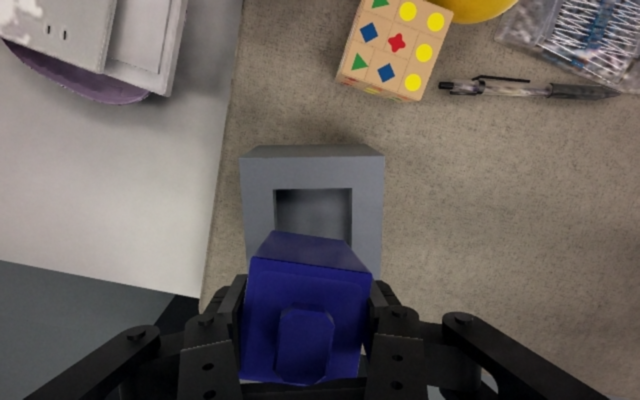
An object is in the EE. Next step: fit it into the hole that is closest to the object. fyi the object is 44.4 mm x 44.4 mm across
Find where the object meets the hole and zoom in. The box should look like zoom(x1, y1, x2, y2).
zoom(170, 30, 540, 400)
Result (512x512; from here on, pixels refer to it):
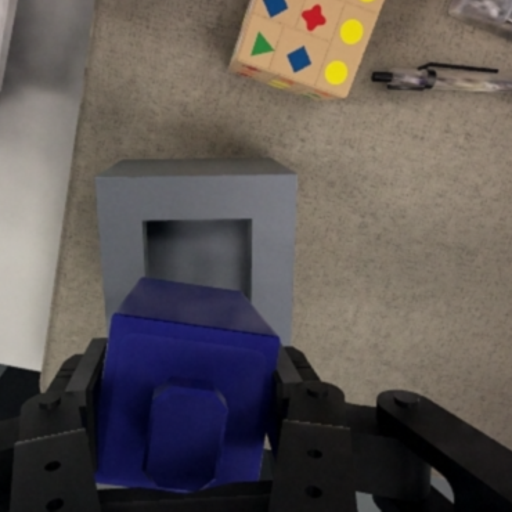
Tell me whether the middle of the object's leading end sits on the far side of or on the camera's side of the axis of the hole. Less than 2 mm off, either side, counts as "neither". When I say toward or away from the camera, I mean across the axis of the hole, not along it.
Far side
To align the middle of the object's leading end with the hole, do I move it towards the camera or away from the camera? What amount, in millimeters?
Towards, 21.2 mm
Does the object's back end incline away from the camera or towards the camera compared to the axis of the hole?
Towards
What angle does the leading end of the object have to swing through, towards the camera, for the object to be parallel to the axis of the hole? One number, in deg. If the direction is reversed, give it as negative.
14
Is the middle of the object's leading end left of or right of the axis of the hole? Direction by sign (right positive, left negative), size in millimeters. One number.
-5.7
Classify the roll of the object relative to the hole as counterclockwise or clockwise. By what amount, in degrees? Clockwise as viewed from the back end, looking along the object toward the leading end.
Clockwise, 10°
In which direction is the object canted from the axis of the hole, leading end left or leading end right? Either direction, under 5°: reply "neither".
neither
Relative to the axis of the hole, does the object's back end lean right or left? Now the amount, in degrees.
Right, 1°
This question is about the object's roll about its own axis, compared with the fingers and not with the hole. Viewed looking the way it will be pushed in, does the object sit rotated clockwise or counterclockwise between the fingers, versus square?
clockwise
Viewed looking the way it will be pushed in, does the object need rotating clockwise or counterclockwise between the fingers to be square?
counterclockwise
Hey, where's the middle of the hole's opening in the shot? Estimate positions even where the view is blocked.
(198, 271)
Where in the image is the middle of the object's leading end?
(184, 335)
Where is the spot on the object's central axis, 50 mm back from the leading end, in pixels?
(184, 373)
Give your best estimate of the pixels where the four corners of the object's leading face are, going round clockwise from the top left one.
(140, 276), (243, 291), (227, 392), (124, 379)
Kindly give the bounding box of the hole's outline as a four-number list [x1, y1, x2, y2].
[141, 218, 252, 322]
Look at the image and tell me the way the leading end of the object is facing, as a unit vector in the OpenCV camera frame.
[-0.05, -0.03, 1.00]
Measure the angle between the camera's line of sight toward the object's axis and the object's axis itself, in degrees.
14°
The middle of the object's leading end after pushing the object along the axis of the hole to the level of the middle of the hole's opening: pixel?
(185, 313)
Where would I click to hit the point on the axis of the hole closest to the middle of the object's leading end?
(198, 288)
